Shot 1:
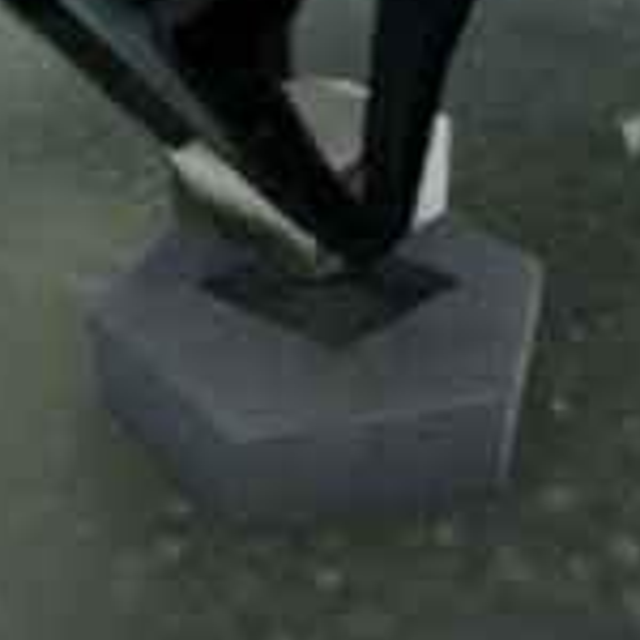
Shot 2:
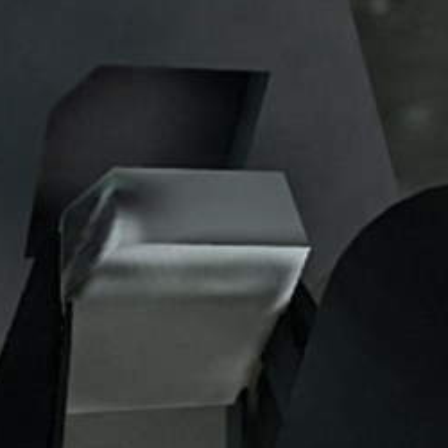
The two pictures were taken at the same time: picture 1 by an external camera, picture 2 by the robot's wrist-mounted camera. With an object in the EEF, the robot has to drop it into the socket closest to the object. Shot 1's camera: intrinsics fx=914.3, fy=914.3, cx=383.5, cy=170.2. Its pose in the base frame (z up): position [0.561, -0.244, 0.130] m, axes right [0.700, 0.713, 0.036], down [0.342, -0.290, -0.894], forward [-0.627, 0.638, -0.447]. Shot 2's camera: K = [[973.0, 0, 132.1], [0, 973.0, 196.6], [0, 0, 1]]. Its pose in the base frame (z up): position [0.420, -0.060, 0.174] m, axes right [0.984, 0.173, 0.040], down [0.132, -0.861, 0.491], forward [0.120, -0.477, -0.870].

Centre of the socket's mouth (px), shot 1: [328, 283]
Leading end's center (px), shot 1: [311, 215]
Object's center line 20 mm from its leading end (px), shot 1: [309, 122]
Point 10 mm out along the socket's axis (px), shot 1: [329, 241]
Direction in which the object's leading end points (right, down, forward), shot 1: [-0.02, 0.87, 0.49]
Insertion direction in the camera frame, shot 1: [-0.04, 0.89, 0.45]
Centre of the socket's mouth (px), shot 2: [141, 169]
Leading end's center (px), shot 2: [154, 264]
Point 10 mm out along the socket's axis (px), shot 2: [144, 197]
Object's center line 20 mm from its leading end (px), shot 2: [164, 346]
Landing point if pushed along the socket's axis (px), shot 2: [147, 203]
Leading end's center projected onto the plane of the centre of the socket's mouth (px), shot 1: [311, 300]
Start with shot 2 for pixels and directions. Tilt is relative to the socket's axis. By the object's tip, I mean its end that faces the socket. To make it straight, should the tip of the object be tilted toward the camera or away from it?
The tip should be tilted 3° away from the camera.
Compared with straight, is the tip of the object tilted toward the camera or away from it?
The tip is tilted 3° toward the camera.
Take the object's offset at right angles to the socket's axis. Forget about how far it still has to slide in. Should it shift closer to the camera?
Yes
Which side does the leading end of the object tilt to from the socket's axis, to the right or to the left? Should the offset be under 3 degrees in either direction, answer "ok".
ok
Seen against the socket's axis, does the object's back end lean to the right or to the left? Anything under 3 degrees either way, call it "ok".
ok
